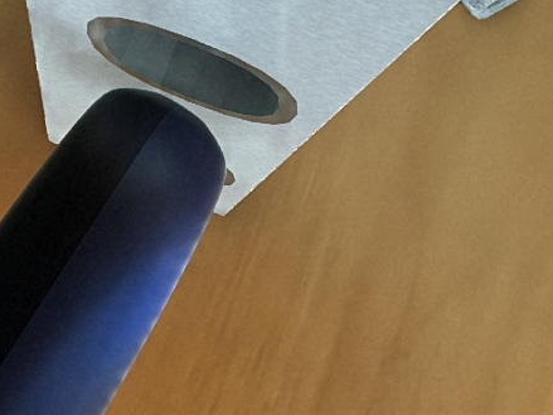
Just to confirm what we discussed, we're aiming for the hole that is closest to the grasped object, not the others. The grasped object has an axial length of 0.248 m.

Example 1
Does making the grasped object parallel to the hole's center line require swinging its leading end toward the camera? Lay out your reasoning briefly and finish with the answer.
If it were straight, the grasped object would be seen about 76° from end-on
It's seen about 78° from end-on
Its rear end leans 78 - 76 = 2° away from the camera, so its leading end points toward the camera
Answer: no

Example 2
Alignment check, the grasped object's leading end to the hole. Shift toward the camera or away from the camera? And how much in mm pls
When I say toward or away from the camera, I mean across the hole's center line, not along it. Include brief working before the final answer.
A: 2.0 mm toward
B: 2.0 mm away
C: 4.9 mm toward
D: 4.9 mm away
Leading end at [179, 110], hole at [189, 73]
Gap along the axis ≈ 6.0 mm
Pushed straight in, it lands at [190, 81]
Its miss has a component of 7.3 px away from the camera
Scale that way ≈ 1.48 px/mm
Offset = 7.3 / 1.48 = 4.9 mm
Answer: C

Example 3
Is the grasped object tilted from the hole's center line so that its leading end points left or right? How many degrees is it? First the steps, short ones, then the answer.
Leading end at [179, 110]
50 mm back along its center line: [23, 360]
If it were straight, that would be at [68, 387]
The difference has a component of 52.0 px left
At about 6.05 px/mm, that's 52.0 / 6.05 = 8.6 mm
Its rear end leans asin(8.6 / 50) = 10° that way, so its leading end points right
Answer: 10° right

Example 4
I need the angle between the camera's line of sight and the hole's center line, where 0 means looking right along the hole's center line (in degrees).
74
